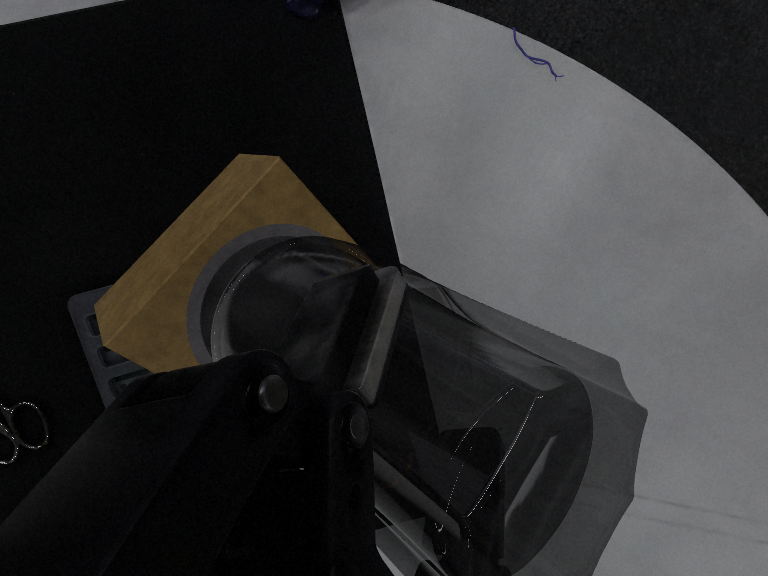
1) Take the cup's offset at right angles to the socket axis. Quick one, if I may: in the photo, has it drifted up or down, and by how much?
Up, 10.2 mm
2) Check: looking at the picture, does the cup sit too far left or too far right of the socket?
Too far left
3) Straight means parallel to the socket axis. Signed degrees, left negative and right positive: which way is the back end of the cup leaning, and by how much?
-2°
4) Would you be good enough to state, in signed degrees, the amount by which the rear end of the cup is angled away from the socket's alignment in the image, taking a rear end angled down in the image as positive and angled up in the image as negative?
-3°
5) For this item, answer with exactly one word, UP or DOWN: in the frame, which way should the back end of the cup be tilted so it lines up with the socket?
DOWN
